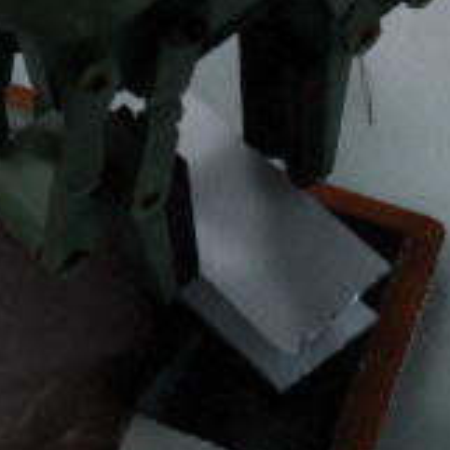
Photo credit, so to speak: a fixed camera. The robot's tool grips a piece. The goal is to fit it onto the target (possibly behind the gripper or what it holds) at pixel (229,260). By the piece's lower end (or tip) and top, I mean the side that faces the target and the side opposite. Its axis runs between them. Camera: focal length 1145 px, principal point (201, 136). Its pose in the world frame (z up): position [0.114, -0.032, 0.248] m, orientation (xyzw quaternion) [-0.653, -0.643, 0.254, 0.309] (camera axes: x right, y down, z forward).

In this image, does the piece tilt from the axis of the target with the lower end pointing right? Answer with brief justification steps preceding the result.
Lower end at (233, 216)
10 mm back along its center line: (232, 195)
If it were straight, that would be at (237, 189)
The difference has a component of 4.3 px left
At about 4.05 px/mm, that's 4.3 / 4.05 = 1.1 mm
Its top leans asin(1.1 / 10) = 6° that way, so its lower end points right
Answer: yes
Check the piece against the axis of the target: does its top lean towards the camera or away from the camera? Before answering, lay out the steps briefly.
Lower end at (233, 216)
10 mm back along its center line: (232, 195)
If it were straight, that would be at (237, 189)
The difference has a component of 5.8 px towards the camera
At about 2.88 px/mm, that's 5.8 / 2.88 = 2.0 mm
Its top leans asin(2.0 / 10) = 12° that way, so its lower end points away from the camera
Answer: towards
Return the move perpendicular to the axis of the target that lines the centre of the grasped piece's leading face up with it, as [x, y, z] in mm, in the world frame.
[-0.6, 0.3, 0.0]
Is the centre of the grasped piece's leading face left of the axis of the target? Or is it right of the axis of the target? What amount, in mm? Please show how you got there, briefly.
Lower end at (233, 216), target at (229, 260)
Gap along the axis ≈ 17.5 mm
Pushed straight on, it lands at (228, 262)
Its miss has a component of 0.7 px left
Scale that way ≈ 3.79 px/mm
Offset = 0.7 / 3.79 = 0.2 mm
Answer: 0.2 mm left
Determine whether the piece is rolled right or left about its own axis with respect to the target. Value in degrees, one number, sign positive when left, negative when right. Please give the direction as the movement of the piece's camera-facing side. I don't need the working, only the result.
1
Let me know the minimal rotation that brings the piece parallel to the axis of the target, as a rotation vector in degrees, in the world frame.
[-8, -11, 0]
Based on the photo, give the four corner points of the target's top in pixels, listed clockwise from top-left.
(87, 208), (186, 153), (380, 315), (281, 389)
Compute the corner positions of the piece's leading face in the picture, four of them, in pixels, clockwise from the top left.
(89, 167), (189, 95), (390, 270), (285, 360)
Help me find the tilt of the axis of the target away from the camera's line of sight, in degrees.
41
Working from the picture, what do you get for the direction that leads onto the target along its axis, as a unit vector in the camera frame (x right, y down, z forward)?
[-0.06, 0.73, 0.68]
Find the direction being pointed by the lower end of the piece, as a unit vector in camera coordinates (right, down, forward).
[0.07, 0.59, 0.81]
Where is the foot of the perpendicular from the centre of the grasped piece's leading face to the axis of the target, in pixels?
(234, 215)
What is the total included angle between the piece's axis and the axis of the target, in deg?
13
